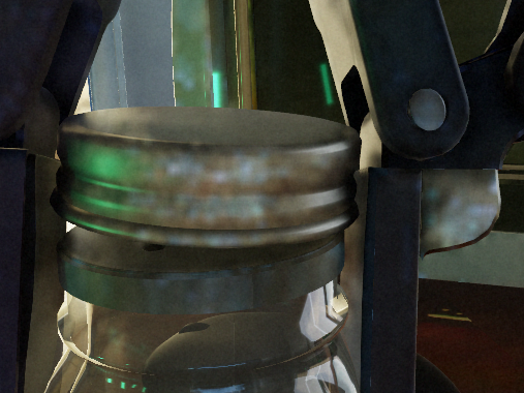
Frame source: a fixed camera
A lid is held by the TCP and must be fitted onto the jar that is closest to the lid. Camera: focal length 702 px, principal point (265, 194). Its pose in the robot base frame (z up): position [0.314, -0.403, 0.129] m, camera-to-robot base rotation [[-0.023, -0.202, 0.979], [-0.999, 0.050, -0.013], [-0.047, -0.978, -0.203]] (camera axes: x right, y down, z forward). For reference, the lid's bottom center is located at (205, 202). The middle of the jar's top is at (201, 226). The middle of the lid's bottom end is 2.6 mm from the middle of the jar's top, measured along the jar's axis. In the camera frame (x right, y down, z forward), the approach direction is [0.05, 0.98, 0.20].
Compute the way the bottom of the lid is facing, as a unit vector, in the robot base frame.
[0.02, 0.08, -1.00]
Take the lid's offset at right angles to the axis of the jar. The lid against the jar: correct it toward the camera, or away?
toward the camera
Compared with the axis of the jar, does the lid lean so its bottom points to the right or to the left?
Left
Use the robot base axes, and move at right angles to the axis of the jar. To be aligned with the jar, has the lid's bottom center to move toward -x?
Yes
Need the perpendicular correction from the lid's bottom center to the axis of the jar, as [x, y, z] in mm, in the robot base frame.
[-4.5, 0.4, 0.0]
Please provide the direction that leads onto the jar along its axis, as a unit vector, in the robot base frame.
[0.00, 0.00, -1.00]
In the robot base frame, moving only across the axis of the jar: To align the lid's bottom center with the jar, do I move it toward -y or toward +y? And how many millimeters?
0 mm
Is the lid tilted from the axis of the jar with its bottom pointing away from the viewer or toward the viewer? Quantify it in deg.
Away, 1 degree
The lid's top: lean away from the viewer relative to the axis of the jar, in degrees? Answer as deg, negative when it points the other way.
-1
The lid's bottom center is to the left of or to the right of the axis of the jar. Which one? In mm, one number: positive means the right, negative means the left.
+1
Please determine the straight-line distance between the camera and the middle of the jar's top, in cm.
10.2 cm
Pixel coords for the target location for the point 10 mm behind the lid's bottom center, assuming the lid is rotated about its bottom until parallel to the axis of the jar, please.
(200, 136)
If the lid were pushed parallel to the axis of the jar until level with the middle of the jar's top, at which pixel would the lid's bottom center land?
(206, 219)
